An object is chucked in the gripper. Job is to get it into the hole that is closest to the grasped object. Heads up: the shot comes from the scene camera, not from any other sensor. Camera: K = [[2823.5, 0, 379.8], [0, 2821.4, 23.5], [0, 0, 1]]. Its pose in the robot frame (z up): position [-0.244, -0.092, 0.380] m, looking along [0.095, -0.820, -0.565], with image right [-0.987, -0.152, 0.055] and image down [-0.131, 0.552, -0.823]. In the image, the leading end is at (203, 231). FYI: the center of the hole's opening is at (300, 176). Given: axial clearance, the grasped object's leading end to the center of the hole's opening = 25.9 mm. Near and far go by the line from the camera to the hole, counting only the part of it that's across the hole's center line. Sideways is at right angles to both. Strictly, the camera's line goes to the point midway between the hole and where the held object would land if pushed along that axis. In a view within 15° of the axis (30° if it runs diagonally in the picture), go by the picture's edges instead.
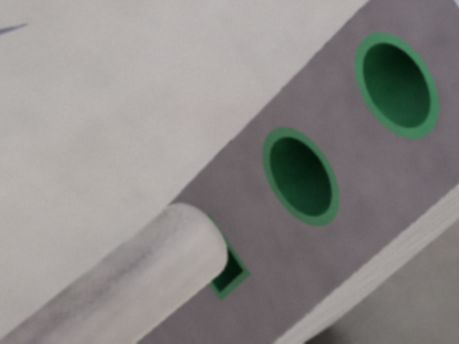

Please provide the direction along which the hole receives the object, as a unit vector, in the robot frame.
[-0.57, -0.82, 0.00]

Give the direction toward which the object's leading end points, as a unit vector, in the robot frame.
[-0.54, -0.83, 0.17]

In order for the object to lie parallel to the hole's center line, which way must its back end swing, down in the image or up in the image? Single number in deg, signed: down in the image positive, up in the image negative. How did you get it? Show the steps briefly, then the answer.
Leading end at (203, 231)
20 mm back along its center line: (119, 300)
If it were straight, that would be at (115, 283)
The difference has a component of 16.3 px down in the image
At about 6.04 px/mm, that's 16.3 / 6.04 = 2.7 mm
Its back end leans asin(2.7 / 20) = 8° that way, so its leading end points up in the image
Answer: -8

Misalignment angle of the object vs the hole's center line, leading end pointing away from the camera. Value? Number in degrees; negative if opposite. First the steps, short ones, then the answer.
Leading end at (203, 231)
20 mm back along its center line: (119, 300)
If it were straight, that would be at (115, 283)
The difference has a component of 6.9 px away from the camera
At about 3.14 px/mm, that's 6.9 / 3.14 = 2.2 mm
Its back end leans asin(2.2 / 20) = 6° that way, so its leading end points towards the camera
Answer: -6

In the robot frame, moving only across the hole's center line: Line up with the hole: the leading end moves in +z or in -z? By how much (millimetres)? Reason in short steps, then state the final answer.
Move down in the image ≈ 0.2 mm, along [-0.61, 0.43, -0.66]
Move away from the camera ≈ 4.0 mm, along [0.55, -0.38, -0.75]
z: 0.2 × -0.66 + 4.0 × -0.75 = -3.1 mm
Answer: -z, 3.1 mm

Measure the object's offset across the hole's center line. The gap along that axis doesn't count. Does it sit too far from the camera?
No.

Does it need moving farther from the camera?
Yes.

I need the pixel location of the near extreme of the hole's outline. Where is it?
(322, 163)

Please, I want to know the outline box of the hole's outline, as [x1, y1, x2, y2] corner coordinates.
[269, 137, 331, 216]

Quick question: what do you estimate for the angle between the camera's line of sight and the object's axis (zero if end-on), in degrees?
64°

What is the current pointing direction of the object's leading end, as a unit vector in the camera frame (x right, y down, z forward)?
[0.67, -0.53, 0.53]

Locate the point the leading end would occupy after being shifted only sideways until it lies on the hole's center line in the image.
(193, 239)

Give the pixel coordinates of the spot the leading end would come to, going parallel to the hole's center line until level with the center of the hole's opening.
(311, 169)
